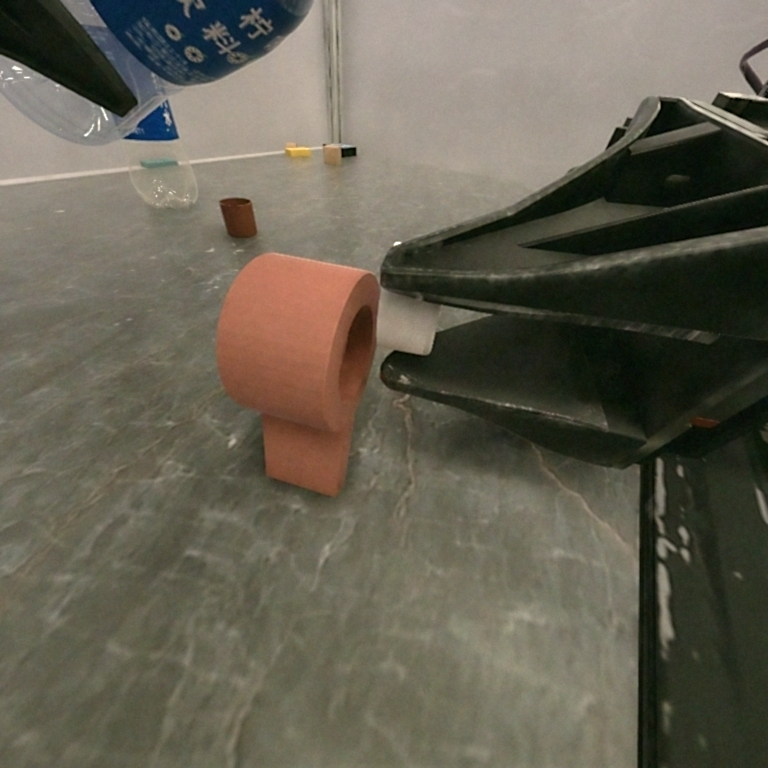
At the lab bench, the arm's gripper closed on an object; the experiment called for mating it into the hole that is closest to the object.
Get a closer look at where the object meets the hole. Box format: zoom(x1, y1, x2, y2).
zoom(150, 110, 530, 490)
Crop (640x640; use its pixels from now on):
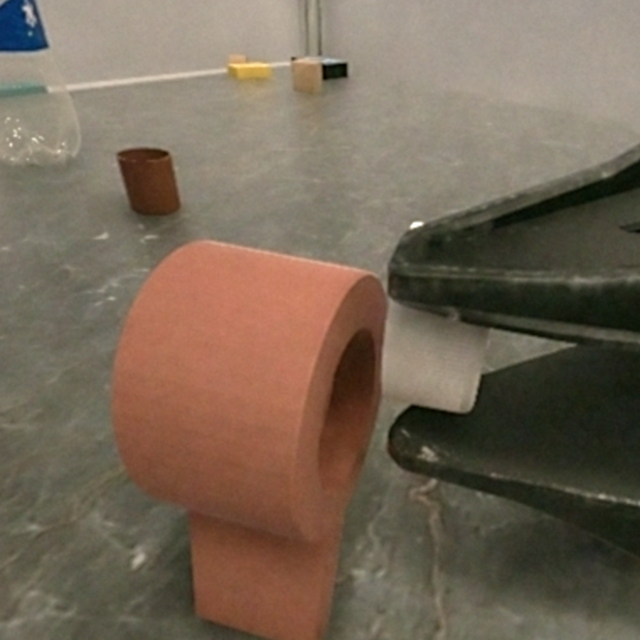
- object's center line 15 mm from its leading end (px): (484, 330)
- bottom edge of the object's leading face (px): (386, 400)
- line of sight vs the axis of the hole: 75°
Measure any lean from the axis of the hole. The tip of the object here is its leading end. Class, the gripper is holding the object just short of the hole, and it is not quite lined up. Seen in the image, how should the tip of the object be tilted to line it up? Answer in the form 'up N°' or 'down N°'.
up 2°
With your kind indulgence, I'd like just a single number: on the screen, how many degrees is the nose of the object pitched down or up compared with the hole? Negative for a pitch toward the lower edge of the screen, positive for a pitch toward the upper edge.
-2°
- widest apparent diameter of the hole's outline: 171 px
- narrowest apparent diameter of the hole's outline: 45 px
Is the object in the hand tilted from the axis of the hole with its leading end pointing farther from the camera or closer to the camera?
closer
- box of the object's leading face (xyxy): [381, 222, 419, 399]
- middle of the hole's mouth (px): (350, 412)
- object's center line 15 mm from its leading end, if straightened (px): (484, 332)
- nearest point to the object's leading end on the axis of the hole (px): (380, 419)
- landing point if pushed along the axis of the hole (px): (369, 309)
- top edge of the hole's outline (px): (367, 327)
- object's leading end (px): (401, 315)
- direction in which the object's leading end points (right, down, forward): [-0.97, -0.20, 0.11]
